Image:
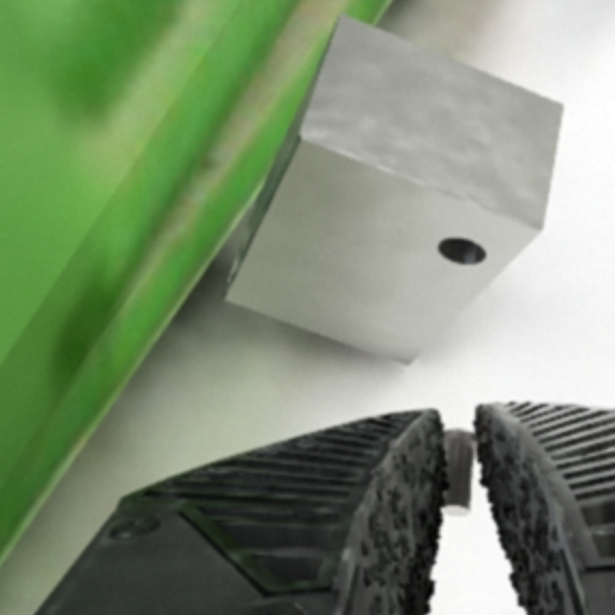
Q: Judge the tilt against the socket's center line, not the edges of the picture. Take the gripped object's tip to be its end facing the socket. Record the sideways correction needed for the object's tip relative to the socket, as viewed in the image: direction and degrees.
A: Right, 6.4°
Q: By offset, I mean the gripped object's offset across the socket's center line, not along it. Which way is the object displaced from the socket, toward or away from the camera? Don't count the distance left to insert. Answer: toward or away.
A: toward
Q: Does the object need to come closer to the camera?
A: No.
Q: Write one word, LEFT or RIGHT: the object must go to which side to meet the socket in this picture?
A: LEFT
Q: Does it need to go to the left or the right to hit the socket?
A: left
